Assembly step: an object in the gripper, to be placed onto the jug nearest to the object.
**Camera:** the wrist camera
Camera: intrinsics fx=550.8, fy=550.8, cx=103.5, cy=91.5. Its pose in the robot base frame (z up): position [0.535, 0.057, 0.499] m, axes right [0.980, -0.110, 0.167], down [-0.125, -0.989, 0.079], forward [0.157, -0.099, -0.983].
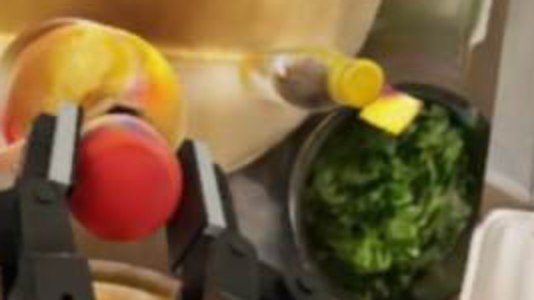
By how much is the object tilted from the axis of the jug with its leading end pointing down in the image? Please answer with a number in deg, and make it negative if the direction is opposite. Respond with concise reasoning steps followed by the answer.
Leading end at (114, 165)
20 mm back along its center line: (124, 187)
If it were straight, that would be at (127, 179)
The difference has a component of 7.9 px down in the image
At about 3.32 px/mm, that's 7.9 / 3.32 = 2.4 mm
Its tail end leans asin(2.4 / 20) = 7° that way, so its leading end points up in the image
Answer: -7
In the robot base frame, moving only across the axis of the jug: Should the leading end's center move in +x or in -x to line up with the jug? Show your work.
Move right ≈ 9.8 mm, along [0.99, -0.11, 0.00]
Move down in the image ≈ -2.6 mm, along [-0.11, -0.99, 0.00]
x: 9.8 × 0.99 + -2.6 × -0.11 = 10.0 mm
Answer: +x
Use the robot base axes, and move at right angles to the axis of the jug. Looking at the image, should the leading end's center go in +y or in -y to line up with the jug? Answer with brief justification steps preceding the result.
Move right ≈ 9.8 mm, along [0.99, -0.11, 0.00]
Move down in the image ≈ -2.6 mm, along [-0.11, -0.99, 0.00]
y: 9.8 × -0.11 + -2.6 × -0.99 = 1.5 mm
Answer: +y
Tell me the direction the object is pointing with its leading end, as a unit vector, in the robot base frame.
[0.05, 0.11, -0.99]
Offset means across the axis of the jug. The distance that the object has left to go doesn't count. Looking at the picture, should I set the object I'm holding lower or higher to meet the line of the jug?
higher
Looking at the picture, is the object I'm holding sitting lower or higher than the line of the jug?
lower
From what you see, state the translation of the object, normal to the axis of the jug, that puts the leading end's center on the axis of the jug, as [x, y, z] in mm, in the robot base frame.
[10.1, 1.5, 0.0]
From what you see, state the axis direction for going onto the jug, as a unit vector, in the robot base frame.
[0.00, 0.00, -1.00]
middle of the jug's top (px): (122, 139)
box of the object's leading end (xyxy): [60, 113, 167, 215]
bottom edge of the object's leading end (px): (113, 215)
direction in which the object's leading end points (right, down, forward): [-0.13, -0.20, 0.97]
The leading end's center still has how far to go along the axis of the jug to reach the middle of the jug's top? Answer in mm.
Hard to tell when looking along the axis: roughly 22 to 44 mm. A look from the side would help.
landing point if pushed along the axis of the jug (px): (97, 146)
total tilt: 7 deg
